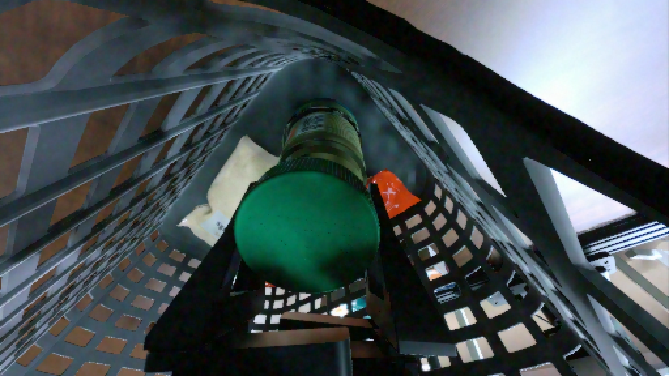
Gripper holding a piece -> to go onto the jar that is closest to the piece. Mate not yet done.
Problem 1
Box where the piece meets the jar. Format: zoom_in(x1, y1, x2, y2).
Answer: zoom_in(190, 80, 420, 310)
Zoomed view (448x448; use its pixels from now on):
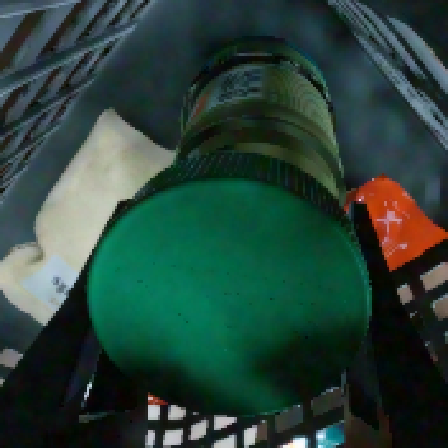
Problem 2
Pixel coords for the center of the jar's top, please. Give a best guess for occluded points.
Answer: (255, 219)
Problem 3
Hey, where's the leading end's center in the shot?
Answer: (237, 270)
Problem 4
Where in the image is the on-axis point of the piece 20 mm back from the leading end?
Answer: (228, 314)
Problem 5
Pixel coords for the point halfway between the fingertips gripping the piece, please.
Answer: (244, 212)
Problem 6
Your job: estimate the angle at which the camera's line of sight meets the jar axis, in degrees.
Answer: 39 deg
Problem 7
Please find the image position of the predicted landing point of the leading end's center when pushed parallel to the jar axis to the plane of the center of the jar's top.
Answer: (246, 201)
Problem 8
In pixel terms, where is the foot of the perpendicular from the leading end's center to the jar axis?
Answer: (248, 289)
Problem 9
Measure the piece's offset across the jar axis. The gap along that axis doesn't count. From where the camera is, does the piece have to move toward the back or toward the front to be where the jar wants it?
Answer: back
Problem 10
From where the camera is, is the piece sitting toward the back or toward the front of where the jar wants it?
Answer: front
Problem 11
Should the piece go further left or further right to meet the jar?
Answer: right
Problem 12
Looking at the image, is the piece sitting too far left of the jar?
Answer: Yes
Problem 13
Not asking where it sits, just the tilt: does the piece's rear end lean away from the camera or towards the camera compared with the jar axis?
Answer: Towards
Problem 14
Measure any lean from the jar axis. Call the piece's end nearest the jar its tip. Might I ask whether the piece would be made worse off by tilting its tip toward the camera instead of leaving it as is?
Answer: No
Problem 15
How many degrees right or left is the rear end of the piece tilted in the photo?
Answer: 2° left.
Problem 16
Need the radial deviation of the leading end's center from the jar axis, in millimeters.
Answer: 8 mm
